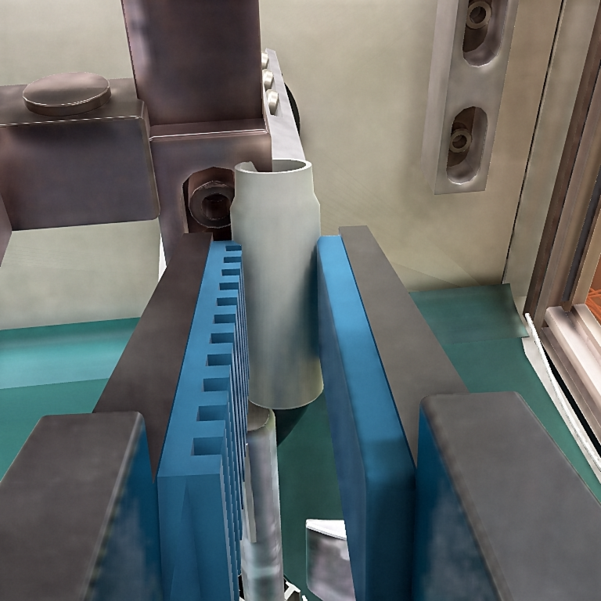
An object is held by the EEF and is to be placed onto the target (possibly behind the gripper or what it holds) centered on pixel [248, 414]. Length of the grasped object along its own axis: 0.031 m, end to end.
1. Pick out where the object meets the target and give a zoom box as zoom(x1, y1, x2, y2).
zoom(90, 170, 450, 530)
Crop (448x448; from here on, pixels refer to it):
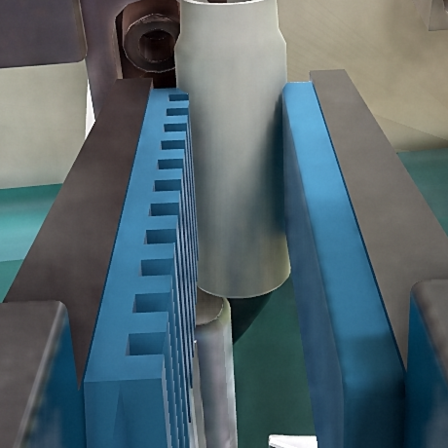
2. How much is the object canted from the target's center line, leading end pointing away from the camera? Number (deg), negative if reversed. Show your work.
Leading end at (240,274)
20 mm back along its center line: (232,99)
If it were straight, that would be at (234,127)
The difference has a component of 36.3 px further from the camera
At about 6.08 px/mm, that's 36.3 / 6.08 = 6.0 mm
Its top leans asin(6.0 / 20) = 17° that way, so its leading end points nearer to the camera
=> -17
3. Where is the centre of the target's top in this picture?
(197,304)
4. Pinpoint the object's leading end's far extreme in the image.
(237,250)
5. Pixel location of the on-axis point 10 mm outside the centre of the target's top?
(191,240)
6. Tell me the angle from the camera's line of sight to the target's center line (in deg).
42
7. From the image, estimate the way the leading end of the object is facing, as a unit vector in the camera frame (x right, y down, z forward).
[0.03, 0.93, 0.38]
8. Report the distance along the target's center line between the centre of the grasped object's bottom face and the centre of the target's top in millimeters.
4.2 mm
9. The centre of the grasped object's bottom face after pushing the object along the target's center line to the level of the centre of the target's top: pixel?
(241,299)
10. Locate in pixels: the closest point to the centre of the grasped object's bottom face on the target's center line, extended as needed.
(194,278)
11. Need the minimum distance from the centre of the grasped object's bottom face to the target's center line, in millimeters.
5.0
